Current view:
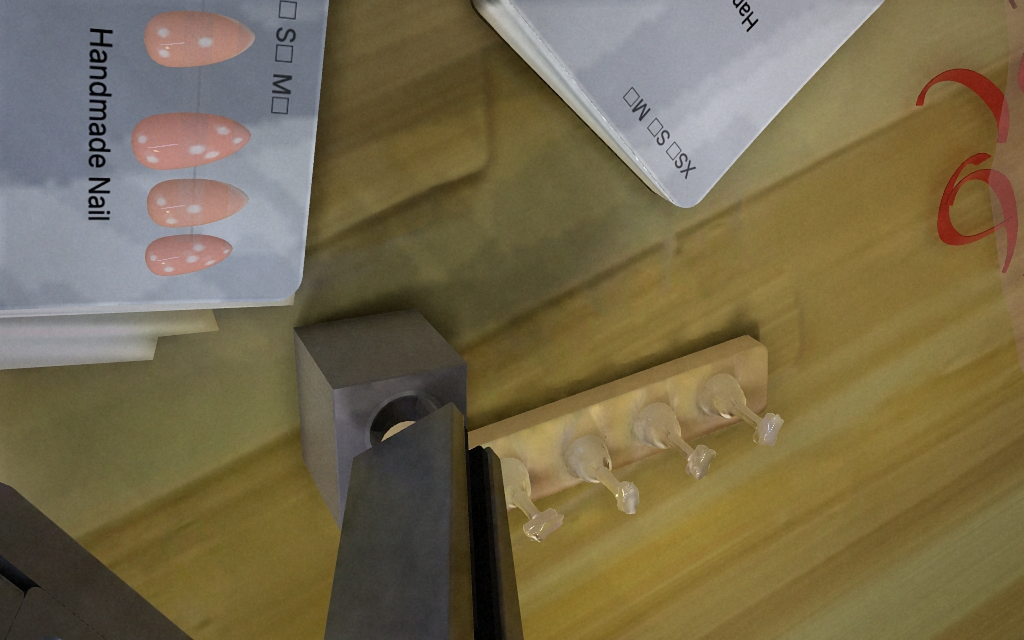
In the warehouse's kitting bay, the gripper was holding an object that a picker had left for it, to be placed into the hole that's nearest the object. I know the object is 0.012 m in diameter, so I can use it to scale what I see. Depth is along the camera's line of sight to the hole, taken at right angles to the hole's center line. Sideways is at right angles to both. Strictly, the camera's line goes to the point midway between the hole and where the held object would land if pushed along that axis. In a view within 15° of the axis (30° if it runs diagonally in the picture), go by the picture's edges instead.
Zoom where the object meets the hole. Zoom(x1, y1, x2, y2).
zoom(310, 350, 470, 510)
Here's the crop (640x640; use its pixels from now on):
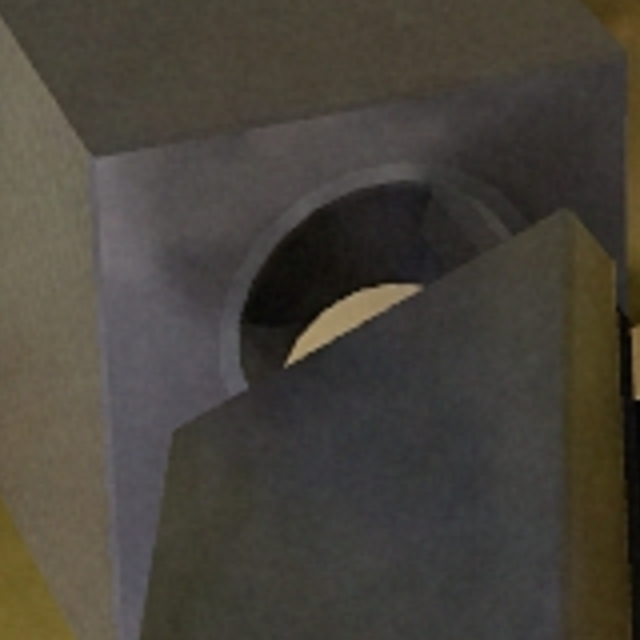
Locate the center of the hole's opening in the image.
(383, 317)
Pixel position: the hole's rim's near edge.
(309, 213)
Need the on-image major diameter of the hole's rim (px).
303
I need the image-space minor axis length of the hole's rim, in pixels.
245
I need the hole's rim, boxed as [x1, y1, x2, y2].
[238, 180, 523, 451]
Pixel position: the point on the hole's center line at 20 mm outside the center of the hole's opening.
(524, 511)
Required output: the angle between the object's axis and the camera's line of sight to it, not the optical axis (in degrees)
30
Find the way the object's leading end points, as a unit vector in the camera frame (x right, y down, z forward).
[-0.50, -0.18, 0.85]
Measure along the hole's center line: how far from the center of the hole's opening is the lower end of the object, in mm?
5 mm
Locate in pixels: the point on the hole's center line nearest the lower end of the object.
(414, 360)
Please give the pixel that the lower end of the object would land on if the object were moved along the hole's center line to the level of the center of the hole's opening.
(353, 354)
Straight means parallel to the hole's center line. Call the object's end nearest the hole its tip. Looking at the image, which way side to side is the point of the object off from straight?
Left
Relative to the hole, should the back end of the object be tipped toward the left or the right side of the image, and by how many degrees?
Toward the left side, 10 degrees
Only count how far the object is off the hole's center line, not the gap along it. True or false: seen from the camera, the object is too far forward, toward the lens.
False
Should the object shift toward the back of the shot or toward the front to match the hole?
Toward the front
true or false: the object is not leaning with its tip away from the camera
false
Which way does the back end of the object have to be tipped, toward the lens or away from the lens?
Away from the lens
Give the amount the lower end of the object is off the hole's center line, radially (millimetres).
2
